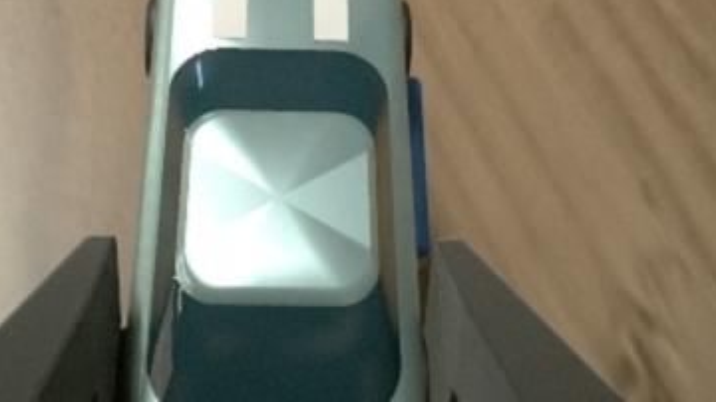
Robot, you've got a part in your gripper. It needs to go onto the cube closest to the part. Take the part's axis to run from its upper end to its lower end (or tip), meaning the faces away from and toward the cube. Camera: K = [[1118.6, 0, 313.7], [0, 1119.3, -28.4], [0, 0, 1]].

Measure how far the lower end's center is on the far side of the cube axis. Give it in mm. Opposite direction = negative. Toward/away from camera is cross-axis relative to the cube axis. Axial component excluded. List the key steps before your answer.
Lower end at (274, 215), cube at (330, 152)
Gap along the axis ≈ 3.5 mm
Pushed straight on, it lands at (270, 226)
Its miss has a component of 90.9 px closer to the camera
Scale that way ≈ 7.39 px/mm
Offset = 90.9 / 7.39 = 12.3 mm
Answer: -12.3
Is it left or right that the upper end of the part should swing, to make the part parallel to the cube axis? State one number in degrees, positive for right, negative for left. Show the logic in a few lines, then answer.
Lower end at (274, 215)
20 mm back along its center line: (279, 138)
If it were straight, that would be at (299, 140)
The difference has a component of 18.9 px left
At about 9.61 px/mm, that's 18.9 / 9.61 = 2.0 mm
Its upper end leans asin(2.0 / 20) = 6° that way, so its lower end points right
Answer: 6
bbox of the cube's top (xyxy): [224, 56, 436, 255]
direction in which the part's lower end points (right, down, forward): [-0.06, 0.58, 0.82]
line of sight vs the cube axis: 28 deg
